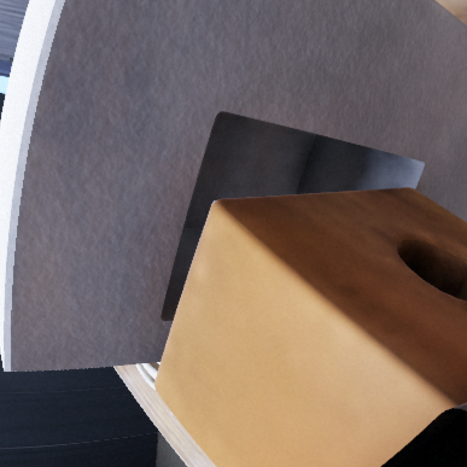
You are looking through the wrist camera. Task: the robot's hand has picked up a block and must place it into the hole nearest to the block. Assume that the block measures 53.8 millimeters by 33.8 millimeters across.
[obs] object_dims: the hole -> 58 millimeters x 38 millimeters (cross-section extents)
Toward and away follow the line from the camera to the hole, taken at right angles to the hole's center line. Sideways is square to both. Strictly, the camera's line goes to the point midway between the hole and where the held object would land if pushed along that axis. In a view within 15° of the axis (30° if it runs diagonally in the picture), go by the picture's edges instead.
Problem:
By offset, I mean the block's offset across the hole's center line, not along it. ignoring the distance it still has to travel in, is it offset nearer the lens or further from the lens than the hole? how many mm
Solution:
nearer the lens, 7.0 mm
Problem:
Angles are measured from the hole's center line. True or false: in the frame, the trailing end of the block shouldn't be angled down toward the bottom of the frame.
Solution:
True
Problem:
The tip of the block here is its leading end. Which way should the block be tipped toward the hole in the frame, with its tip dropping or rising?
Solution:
dropping
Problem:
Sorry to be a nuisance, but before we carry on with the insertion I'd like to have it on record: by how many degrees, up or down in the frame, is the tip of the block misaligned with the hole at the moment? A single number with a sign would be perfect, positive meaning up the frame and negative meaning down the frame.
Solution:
+1.6°
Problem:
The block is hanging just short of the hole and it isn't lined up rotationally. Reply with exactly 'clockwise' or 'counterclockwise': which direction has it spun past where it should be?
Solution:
counterclockwise
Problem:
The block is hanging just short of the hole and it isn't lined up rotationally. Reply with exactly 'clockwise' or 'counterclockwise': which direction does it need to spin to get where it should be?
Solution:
clockwise
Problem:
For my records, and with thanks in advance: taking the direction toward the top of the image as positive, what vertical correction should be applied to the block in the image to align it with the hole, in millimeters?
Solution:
+7.8 mm
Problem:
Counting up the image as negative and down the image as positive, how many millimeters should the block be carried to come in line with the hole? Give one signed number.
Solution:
-7.8 mm
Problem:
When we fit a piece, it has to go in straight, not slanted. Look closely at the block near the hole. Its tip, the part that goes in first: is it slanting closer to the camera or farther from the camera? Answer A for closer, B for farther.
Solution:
A
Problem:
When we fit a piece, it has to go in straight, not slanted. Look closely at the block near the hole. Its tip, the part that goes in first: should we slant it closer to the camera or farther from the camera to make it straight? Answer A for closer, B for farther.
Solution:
B
